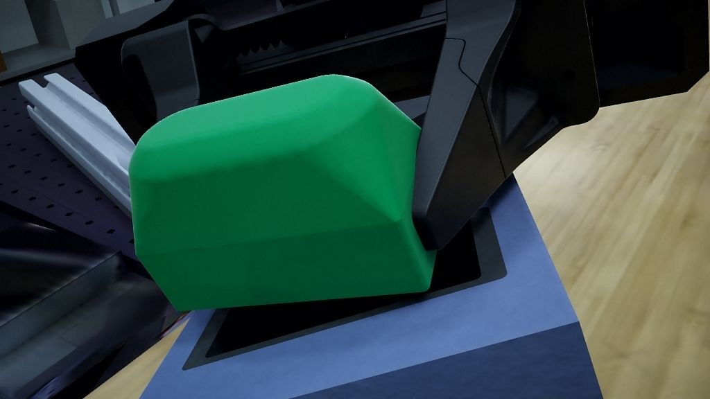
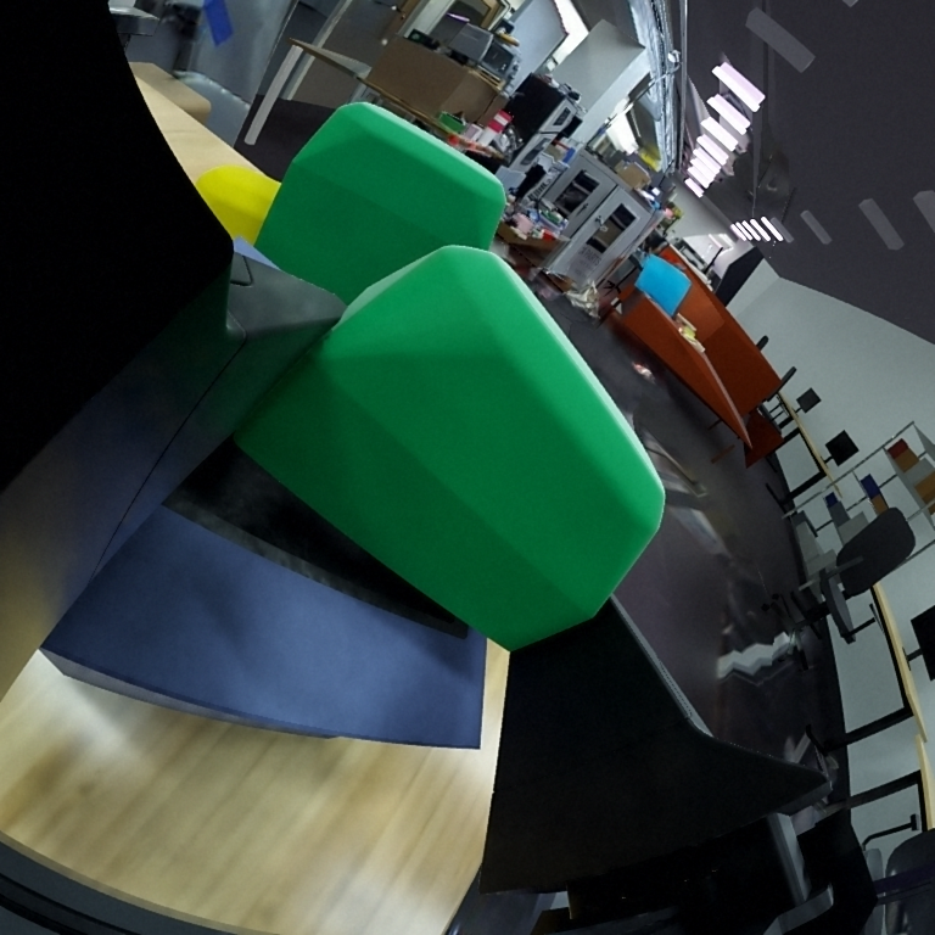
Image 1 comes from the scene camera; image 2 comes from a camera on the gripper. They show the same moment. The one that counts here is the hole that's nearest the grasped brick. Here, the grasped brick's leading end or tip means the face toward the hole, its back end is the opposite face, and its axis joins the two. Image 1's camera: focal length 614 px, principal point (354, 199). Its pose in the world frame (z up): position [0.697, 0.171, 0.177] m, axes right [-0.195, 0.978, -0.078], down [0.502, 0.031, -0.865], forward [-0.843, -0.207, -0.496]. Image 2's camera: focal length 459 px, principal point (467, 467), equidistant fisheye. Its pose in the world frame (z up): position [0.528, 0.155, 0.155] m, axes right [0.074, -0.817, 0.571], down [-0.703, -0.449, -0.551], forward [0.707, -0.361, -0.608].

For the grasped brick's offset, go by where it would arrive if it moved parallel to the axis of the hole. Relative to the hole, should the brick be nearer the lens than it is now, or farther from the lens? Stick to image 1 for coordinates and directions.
Nearer
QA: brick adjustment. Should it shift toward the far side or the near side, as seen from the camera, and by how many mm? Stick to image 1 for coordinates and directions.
Near side, 3 mm
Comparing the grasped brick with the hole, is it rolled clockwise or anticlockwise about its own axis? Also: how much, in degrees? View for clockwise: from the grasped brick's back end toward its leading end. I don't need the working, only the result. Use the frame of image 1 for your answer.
clockwise, 14°
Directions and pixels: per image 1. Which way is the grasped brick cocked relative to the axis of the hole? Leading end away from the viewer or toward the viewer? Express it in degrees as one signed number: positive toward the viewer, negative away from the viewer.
-14
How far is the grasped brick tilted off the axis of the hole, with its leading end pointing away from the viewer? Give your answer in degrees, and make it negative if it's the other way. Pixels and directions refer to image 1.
14
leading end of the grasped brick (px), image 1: (310, 254)
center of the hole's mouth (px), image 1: (343, 283)
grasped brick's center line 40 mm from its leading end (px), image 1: (236, 112)
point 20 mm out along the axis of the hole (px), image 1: (311, 210)
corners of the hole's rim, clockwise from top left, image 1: (241, 287), (469, 215), (481, 277), (203, 359)
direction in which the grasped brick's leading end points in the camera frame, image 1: [0.35, 0.78, 0.52]
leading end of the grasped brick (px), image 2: (405, 505)
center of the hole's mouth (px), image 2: (355, 497)
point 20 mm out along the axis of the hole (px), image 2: (433, 466)
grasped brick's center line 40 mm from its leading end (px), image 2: (593, 382)
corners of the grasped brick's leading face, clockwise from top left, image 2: (304, 349), (508, 541), (511, 654), (229, 439)
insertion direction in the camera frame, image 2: [-0.79, 0.30, 0.53]
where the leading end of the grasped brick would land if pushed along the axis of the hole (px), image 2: (373, 517)
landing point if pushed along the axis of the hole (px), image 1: (325, 285)
